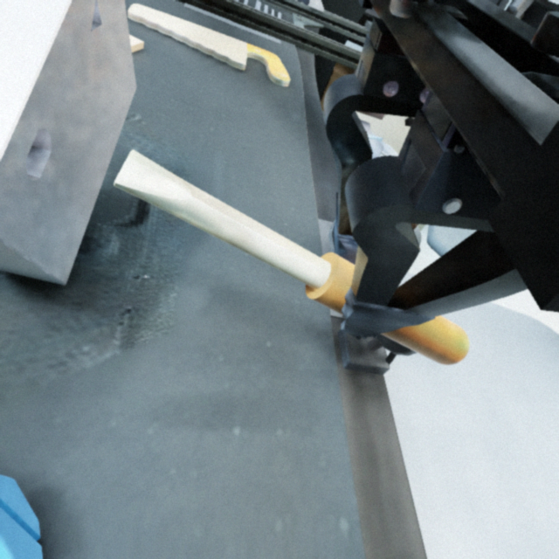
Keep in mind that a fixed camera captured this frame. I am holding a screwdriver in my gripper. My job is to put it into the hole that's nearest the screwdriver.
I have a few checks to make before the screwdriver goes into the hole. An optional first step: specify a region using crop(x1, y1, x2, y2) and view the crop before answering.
crop(20, 30, 330, 340)
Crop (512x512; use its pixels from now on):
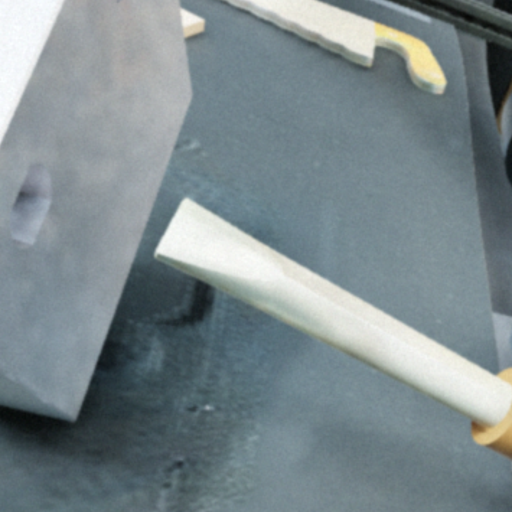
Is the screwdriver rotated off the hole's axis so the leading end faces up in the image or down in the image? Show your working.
Leading end at (168, 226)
50 mm back along its center line: (400, 353)
If it were straight, that would be at (430, 306)
The difference has a component of 54.1 px down in the image
At about 4.92 px/mm, that's 54.1 / 4.92 = 11.0 mm
Its tail end leans asin(11.0 / 50) = 13° that way, so its leading end points up in the image
Answer: up
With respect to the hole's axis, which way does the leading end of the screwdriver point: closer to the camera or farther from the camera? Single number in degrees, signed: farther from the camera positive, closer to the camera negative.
-10
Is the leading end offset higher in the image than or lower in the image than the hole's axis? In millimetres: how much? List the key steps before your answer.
Leading end at (168, 226), hole at (32, 206)
Gap along the axis ≈ 23.4 mm
Pushed straight in, it lands at (28, 184)
Its miss has a component of 20.8 px up in the image
Scale that way ≈ 5.82 px/mm
Offset = 20.8 / 5.82 = 3.6 mm
Answer: higher, 3.6 mm
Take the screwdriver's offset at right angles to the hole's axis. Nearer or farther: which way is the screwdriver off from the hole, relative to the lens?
Nearer
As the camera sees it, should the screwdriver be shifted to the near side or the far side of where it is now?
the far side
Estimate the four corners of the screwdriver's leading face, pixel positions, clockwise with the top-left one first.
(185, 195), (182, 203), (152, 258), (154, 252)
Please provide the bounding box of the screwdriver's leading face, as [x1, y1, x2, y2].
[152, 195, 185, 258]
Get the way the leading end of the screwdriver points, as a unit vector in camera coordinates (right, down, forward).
[-0.82, -0.42, -0.40]
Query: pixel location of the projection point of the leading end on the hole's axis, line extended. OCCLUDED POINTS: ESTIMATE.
(168, 247)
